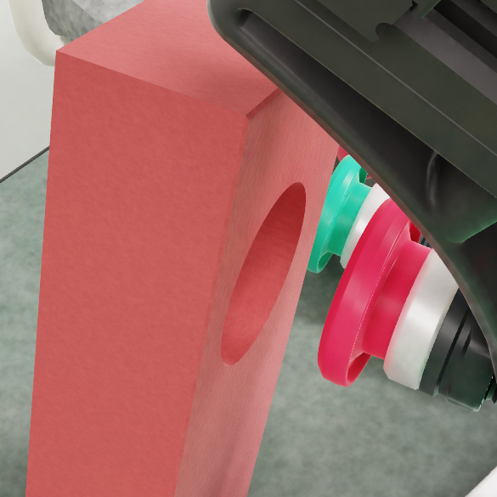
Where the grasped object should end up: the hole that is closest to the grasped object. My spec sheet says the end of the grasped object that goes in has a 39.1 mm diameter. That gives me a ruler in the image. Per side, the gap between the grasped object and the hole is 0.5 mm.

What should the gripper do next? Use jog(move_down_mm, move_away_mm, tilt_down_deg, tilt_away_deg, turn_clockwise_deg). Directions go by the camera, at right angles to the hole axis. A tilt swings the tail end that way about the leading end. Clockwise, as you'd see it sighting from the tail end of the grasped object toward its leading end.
jog(4.9, 3.1, 0, 1, 0)
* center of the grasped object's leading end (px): [348, 281]
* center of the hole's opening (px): [264, 275]
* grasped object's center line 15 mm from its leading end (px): [420, 309]
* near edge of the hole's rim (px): [241, 268]
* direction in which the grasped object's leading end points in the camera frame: [-0.87, -0.39, 0.31]
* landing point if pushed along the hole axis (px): [270, 251]
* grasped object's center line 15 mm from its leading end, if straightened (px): [421, 309]
